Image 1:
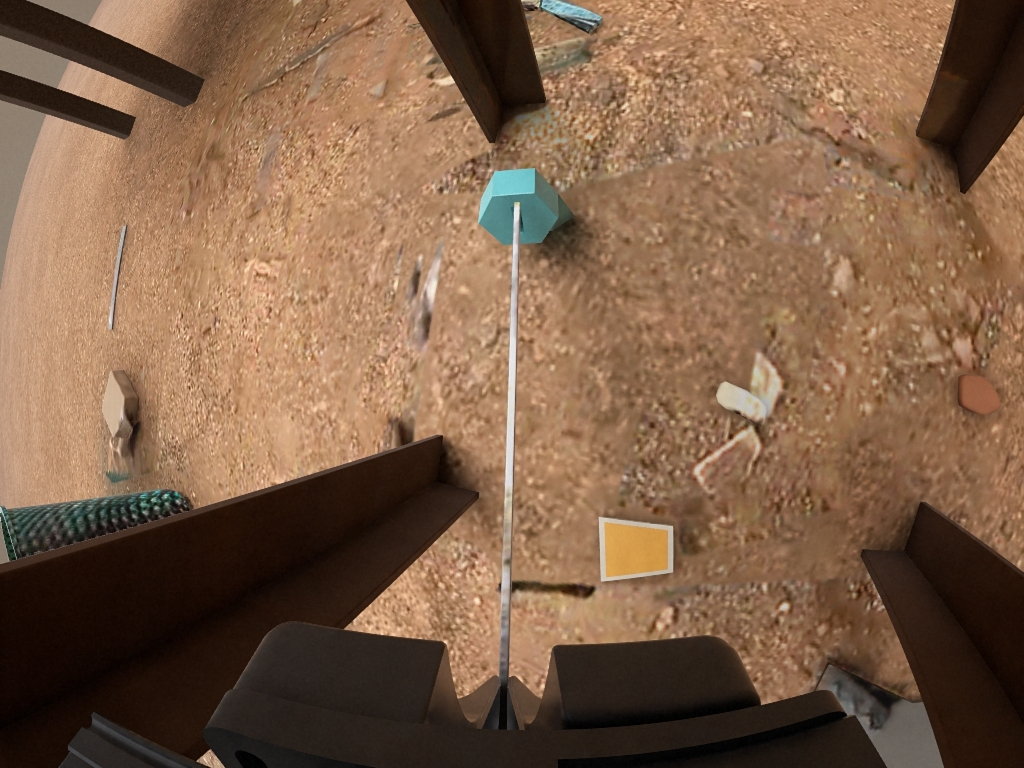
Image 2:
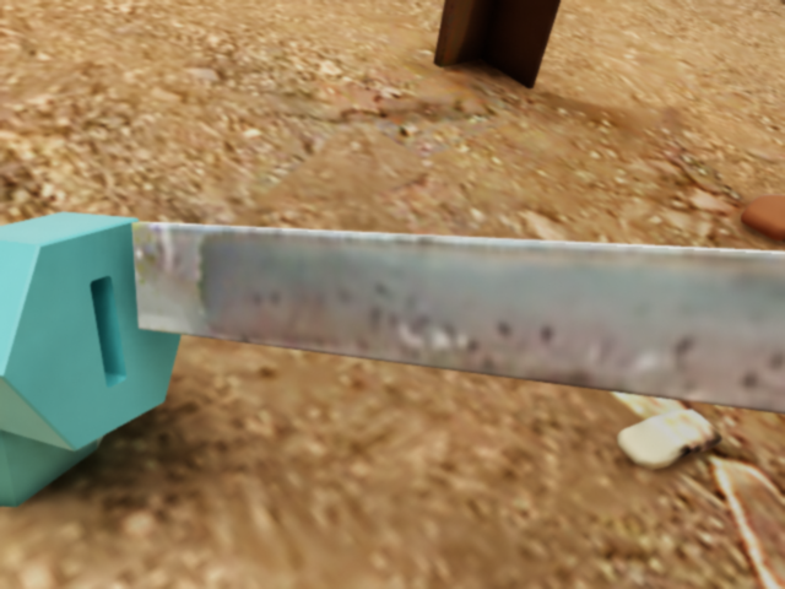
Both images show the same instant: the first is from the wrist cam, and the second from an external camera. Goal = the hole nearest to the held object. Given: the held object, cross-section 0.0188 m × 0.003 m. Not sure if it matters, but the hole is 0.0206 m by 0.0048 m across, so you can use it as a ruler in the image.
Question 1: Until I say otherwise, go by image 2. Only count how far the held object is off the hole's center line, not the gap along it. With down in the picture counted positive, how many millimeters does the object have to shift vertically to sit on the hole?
10.9 mm
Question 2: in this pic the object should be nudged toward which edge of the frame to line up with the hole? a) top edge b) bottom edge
b
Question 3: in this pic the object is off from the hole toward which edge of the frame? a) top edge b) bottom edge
a
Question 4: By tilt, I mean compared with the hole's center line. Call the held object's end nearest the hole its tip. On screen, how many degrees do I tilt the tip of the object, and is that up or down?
2°, up
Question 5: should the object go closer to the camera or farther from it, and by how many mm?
farther from the camera, 3.3 mm
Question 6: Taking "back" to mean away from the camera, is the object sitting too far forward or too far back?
too far forward
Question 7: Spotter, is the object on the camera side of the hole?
Yes
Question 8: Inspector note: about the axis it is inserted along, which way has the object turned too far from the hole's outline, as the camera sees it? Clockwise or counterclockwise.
clockwise
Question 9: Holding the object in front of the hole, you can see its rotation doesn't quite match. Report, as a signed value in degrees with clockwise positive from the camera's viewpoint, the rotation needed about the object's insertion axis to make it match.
-7 degrees
